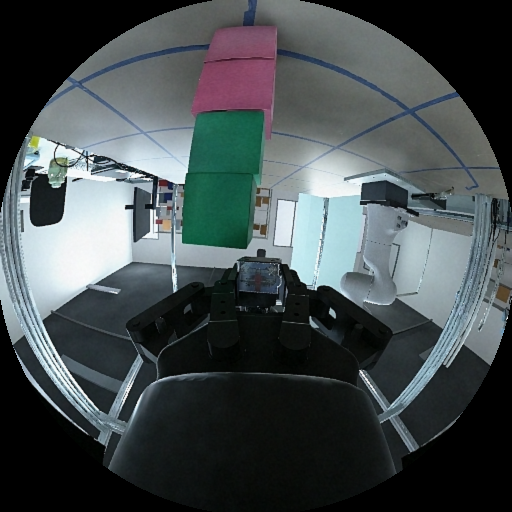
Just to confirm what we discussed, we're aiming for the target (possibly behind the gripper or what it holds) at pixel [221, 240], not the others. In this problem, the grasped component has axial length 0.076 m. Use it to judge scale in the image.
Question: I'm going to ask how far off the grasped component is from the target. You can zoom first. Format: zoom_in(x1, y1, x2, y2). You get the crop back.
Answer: zoom_in(170, 110, 420, 360)
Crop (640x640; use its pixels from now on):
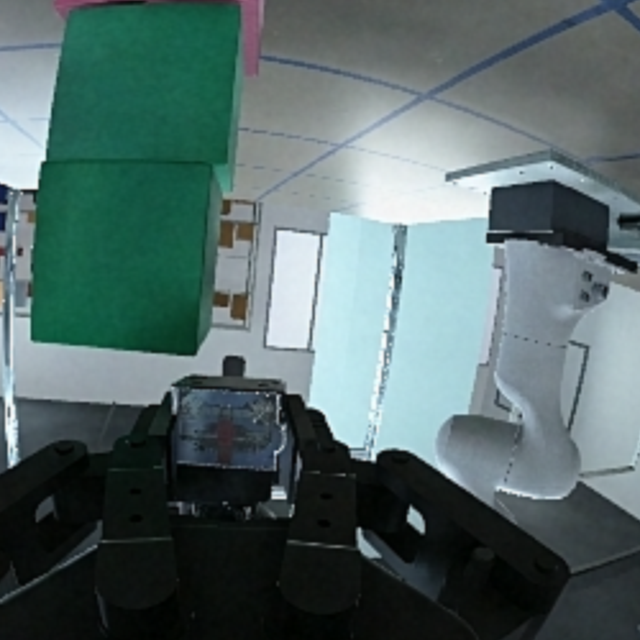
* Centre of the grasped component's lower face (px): (231, 381)
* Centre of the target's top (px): (130, 335)
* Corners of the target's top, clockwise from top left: (28, 342), (87, 320), (211, 330), (196, 357)
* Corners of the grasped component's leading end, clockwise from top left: (167, 384), (187, 373), (286, 379), (286, 391)
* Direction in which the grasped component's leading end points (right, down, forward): [0.04, -0.99, -0.12]
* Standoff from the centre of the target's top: 12.3 mm
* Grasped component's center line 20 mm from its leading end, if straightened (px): (225, 439)
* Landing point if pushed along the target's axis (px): (235, 343)
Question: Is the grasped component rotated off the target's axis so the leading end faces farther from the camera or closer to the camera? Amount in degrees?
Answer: 7 deg farther
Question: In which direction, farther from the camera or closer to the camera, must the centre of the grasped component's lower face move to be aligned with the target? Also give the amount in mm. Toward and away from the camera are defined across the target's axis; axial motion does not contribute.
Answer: Unclear from this view: probably between 7.0 mm closer and 10.0 mm farther. A closer look or another angle would help.
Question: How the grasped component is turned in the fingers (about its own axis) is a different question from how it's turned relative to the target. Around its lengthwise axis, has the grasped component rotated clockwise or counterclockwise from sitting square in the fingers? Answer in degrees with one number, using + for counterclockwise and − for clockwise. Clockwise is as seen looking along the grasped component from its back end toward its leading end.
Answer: 7
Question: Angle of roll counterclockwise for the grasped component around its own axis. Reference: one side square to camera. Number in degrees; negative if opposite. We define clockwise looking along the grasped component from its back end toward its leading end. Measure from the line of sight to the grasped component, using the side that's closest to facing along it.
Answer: 7
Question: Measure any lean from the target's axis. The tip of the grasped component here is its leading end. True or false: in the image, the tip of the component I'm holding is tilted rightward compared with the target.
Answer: False
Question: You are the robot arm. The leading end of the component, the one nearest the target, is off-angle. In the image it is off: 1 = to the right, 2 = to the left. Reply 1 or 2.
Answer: 2
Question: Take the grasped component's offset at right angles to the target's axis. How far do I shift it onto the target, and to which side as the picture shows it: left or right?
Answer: 33.0 mm to the left
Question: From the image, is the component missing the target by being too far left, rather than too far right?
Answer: No
